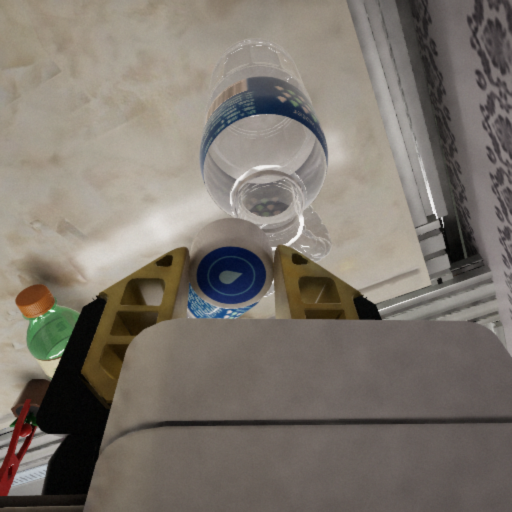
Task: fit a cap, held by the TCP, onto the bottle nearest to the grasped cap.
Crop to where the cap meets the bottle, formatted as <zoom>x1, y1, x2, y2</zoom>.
<zoom>100, 110, 350, 360</zoom>
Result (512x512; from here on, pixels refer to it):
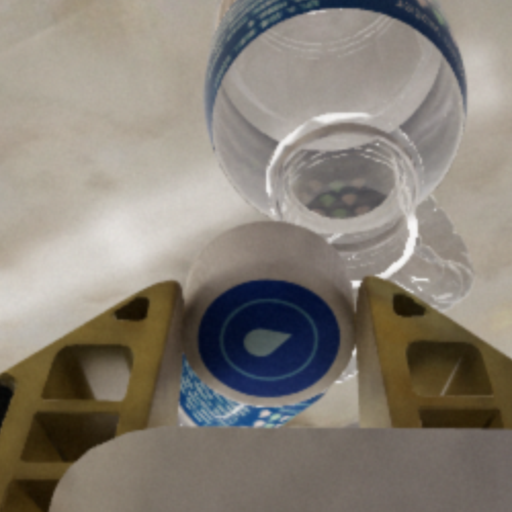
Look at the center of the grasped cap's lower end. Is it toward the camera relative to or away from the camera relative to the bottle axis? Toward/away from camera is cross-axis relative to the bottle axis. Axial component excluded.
Away
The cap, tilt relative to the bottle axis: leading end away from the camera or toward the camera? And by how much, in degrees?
Away, 9°
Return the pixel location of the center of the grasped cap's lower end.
(269, 295)
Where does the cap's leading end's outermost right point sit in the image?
(352, 290)
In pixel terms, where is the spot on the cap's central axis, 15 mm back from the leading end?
(269, 340)
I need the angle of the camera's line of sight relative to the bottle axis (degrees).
36°
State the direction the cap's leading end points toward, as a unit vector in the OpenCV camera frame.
[-0.05, -0.52, 0.86]
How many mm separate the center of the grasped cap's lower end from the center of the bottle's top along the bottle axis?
11.7 mm
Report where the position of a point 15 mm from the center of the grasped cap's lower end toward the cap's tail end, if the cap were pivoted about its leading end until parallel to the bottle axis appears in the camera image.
(269, 351)
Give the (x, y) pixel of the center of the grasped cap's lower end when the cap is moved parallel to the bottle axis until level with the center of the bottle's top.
(269, 256)
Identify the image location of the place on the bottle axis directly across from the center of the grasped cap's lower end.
(354, 274)
